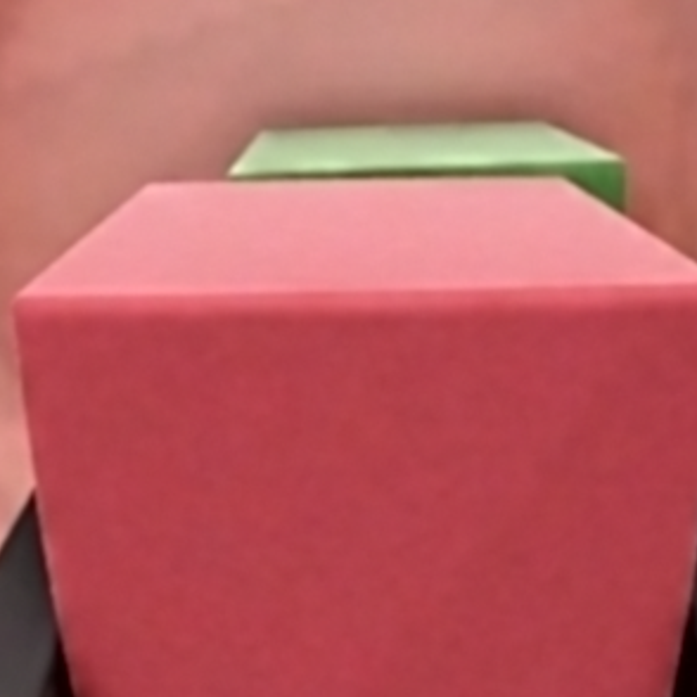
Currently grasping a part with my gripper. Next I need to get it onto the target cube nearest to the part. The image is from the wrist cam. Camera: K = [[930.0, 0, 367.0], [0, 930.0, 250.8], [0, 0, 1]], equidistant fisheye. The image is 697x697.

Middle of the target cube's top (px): (434, 360)
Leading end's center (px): (358, 378)
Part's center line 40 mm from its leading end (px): (372, 547)
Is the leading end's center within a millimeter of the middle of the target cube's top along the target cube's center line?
No
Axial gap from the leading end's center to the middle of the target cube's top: 3 mm
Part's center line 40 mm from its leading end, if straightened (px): (369, 550)
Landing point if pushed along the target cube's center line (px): (358, 369)
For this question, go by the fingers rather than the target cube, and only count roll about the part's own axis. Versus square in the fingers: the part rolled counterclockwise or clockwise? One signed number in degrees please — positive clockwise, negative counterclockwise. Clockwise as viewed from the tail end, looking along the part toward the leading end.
1.1
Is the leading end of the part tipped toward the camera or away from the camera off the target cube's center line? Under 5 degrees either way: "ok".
ok
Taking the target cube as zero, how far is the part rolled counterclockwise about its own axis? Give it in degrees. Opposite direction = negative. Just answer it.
-1.5
